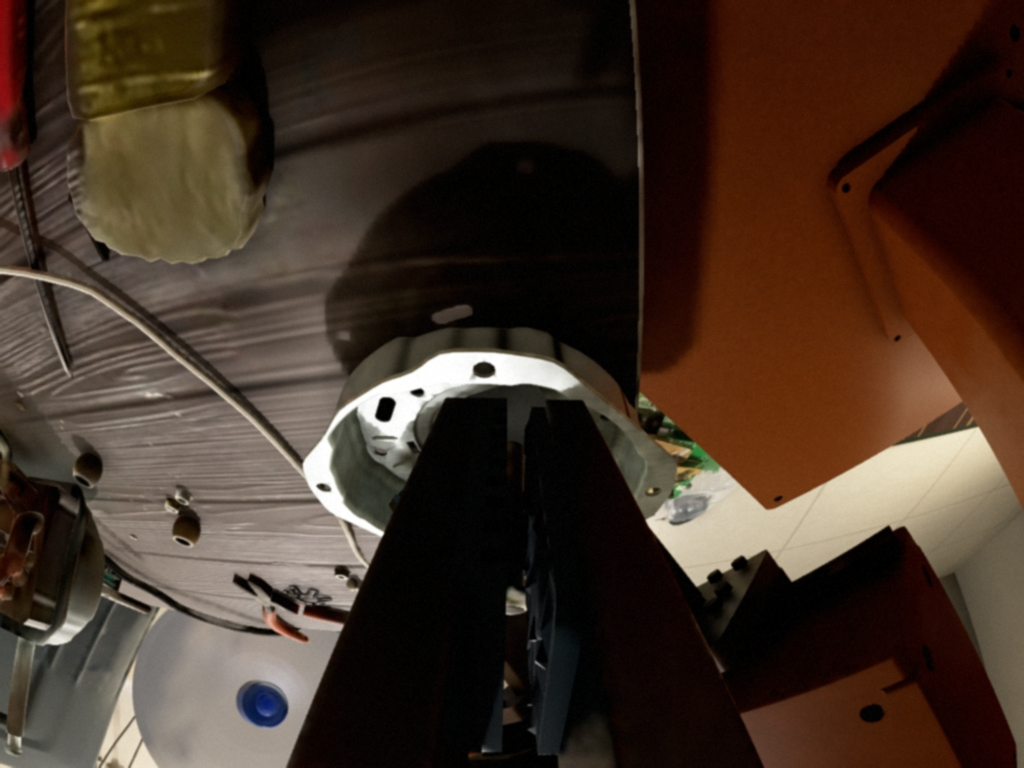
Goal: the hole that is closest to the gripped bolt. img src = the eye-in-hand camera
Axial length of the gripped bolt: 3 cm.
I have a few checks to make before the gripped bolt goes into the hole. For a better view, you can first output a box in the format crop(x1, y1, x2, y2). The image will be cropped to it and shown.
crop(360, 270, 680, 590)
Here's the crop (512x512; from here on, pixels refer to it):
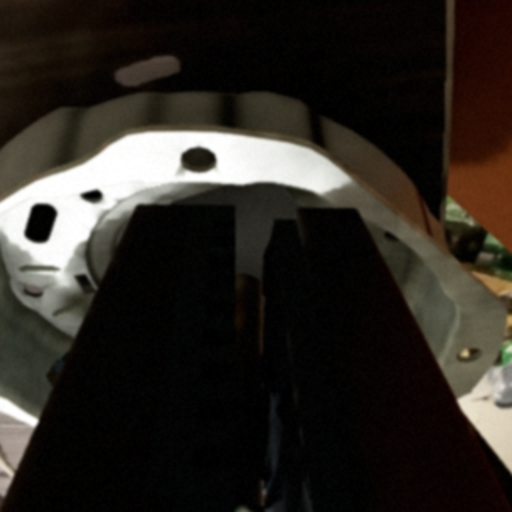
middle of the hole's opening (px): x=198, y=160
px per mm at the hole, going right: 8.1

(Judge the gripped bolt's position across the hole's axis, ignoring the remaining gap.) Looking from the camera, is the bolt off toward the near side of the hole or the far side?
Far side
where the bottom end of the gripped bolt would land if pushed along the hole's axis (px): x=241, y=170
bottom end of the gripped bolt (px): x=242, y=281
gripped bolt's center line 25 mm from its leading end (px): x=241, y=492

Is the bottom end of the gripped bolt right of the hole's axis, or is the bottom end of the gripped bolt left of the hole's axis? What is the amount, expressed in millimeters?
right, 5.4 mm
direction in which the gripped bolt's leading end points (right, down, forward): [0.01, -0.72, 0.69]
